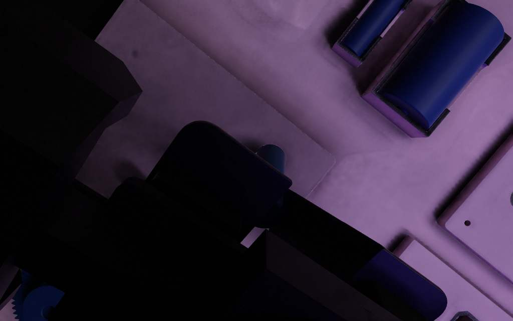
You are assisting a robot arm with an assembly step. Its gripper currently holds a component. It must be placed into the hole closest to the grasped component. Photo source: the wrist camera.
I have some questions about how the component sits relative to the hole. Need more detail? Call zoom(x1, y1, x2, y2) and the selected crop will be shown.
zoom(230, 110, 330, 210)
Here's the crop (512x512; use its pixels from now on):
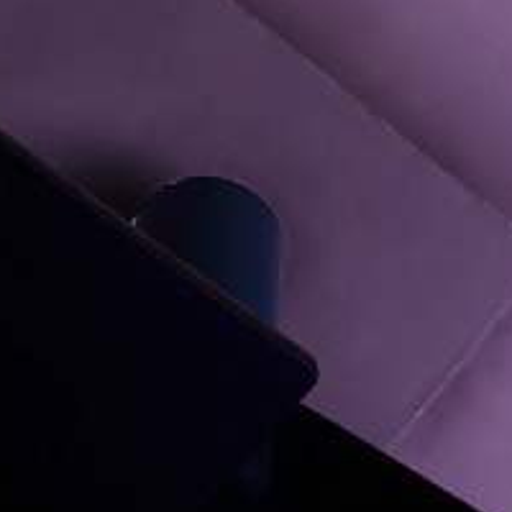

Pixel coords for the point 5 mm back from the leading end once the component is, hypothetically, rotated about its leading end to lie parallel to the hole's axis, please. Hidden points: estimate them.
[207, 244]

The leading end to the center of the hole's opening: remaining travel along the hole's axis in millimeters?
Hard to tell when looking along the axis: roughly 4 to 23 mm. A side view would settle it.

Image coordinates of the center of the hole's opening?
[203, 254]

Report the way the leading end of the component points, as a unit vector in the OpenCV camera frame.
[0.10, -0.48, 0.87]

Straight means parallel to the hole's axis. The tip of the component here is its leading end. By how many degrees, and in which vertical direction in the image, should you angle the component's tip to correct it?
25° down

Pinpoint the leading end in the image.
[207, 242]

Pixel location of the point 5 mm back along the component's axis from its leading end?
[204, 264]

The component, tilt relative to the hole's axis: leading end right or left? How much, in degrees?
Right, 3°

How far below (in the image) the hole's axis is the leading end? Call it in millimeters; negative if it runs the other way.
-2

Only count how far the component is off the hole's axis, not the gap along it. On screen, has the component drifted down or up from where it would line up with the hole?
Up

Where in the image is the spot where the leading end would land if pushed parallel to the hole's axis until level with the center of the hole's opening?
[207, 238]
